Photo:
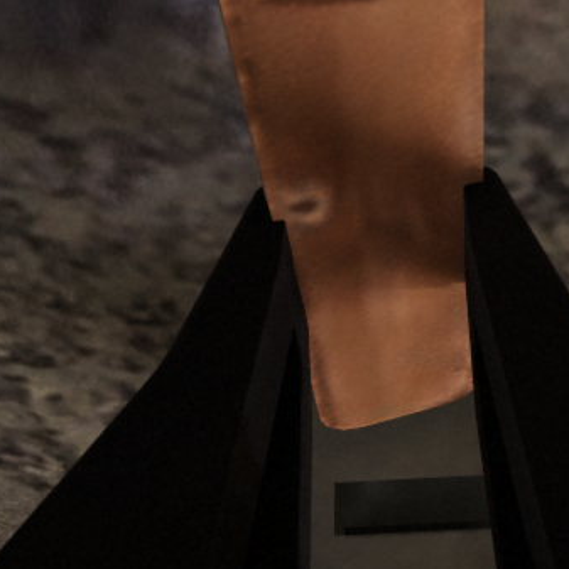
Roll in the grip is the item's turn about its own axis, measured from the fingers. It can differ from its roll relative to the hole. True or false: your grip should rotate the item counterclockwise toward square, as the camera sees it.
False

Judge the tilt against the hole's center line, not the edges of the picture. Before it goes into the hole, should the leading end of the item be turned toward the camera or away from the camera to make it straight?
toward

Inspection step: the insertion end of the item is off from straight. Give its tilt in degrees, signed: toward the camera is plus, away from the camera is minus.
-4.7°

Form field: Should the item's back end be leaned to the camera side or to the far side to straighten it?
The back end should be leaned 4.7° to the far side.

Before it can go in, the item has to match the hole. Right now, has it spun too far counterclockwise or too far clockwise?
counterclockwise

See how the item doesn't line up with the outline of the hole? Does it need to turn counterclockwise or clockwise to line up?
clockwise
